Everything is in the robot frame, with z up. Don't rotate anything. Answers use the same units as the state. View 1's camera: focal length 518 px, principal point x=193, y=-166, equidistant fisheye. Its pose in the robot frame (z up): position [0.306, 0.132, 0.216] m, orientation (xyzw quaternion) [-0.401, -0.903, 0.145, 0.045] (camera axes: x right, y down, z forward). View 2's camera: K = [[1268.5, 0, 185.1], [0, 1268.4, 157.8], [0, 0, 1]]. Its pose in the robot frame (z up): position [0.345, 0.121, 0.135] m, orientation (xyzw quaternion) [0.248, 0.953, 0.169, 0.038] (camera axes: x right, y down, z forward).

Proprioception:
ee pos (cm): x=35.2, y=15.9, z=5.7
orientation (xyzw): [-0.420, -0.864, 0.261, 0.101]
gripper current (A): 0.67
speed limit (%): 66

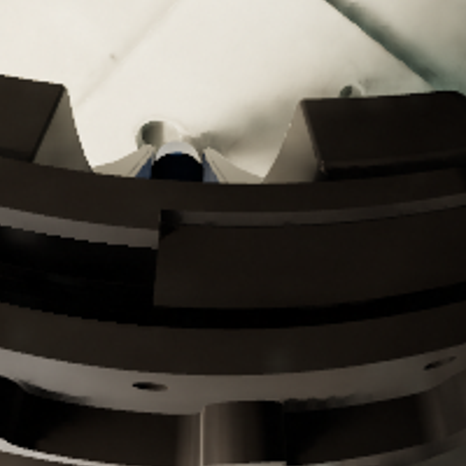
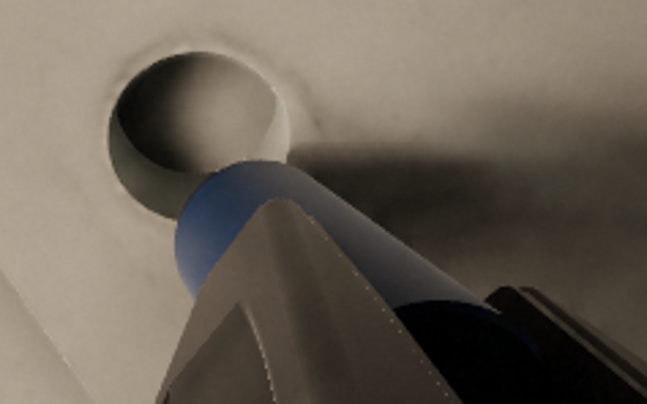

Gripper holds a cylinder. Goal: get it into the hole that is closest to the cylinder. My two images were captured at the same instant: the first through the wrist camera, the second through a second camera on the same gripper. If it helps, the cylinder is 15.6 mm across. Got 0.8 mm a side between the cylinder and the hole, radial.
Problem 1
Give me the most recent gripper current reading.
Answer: 0.67 A
